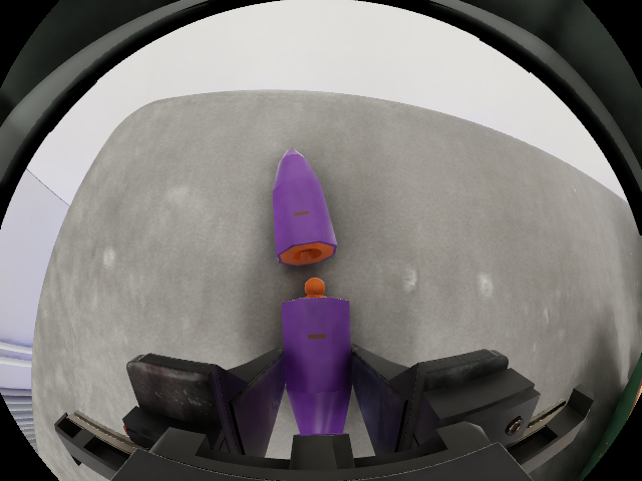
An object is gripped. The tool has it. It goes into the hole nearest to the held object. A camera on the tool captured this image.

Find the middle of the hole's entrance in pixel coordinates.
x=307, y=254
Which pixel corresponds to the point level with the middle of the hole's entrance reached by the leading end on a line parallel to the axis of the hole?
x=310, y=253
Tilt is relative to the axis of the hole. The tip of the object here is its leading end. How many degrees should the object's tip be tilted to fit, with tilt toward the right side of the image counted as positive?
-7°
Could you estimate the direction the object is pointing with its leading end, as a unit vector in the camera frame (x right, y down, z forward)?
[-0.05, -0.89, 0.45]
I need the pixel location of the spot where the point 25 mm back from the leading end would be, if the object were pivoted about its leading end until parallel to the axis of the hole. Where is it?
x=322, y=323
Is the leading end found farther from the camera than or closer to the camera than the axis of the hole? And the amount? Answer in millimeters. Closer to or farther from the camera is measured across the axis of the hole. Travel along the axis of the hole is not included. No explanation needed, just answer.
1 mm closer
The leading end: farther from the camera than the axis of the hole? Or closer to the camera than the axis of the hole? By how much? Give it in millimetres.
1 mm closer
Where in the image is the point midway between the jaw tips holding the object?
x=317, y=353
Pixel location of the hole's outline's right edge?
x=321, y=252
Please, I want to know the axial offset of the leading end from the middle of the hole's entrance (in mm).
15
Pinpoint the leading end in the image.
x=314, y=278
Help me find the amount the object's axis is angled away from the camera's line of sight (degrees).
72
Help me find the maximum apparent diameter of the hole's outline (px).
29
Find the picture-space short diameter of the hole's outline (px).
10
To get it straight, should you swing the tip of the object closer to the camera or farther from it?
closer
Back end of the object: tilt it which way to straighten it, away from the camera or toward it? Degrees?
Away from the camera, 3°
